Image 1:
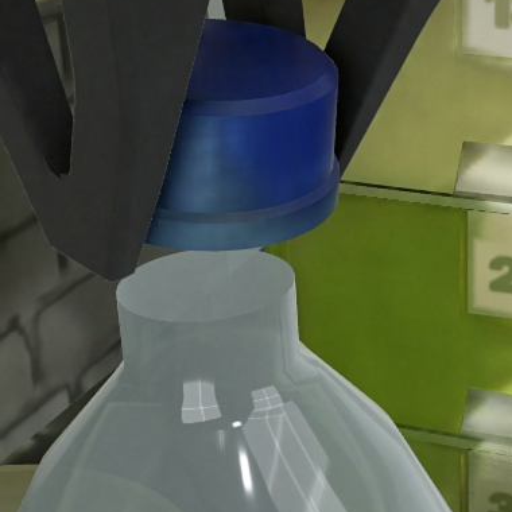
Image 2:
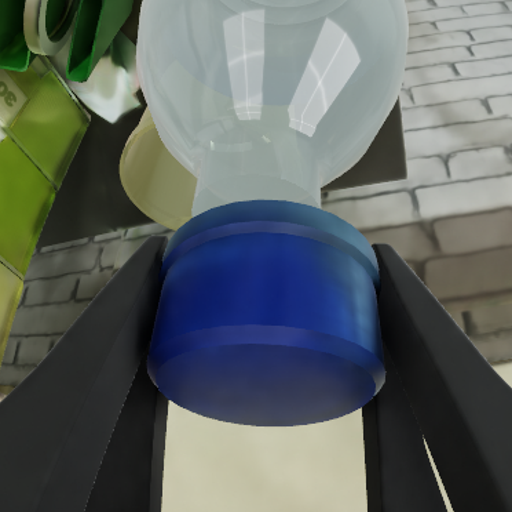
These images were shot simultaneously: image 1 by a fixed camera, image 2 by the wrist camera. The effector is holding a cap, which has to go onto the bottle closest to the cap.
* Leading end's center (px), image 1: (211, 190)
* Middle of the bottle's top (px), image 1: (206, 282)
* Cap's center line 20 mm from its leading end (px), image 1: (214, 56)
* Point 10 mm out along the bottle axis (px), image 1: (201, 220)
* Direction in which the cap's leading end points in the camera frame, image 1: [-0.11, 0.91, 0.39]
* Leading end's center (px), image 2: (269, 279)
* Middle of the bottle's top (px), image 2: (256, 219)
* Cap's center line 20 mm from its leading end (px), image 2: (265, 395)
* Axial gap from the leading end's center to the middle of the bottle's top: 17.4 mm
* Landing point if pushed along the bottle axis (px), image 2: (273, 197)
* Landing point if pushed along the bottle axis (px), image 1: (220, 302)

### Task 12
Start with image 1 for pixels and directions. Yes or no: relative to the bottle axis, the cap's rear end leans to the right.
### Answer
Yes

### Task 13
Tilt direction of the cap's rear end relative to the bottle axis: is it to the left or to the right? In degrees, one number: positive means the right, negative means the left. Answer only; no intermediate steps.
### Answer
5

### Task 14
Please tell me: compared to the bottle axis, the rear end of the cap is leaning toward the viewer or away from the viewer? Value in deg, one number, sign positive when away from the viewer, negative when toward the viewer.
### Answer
-6

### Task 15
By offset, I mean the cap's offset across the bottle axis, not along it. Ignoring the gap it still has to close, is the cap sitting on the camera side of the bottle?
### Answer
Yes

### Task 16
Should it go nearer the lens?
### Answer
No

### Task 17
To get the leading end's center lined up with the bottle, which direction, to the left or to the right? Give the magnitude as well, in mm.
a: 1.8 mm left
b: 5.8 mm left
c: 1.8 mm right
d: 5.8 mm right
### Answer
a

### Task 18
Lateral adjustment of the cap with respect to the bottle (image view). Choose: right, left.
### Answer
Left

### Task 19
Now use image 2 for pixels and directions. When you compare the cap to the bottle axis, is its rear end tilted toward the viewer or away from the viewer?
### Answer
Toward
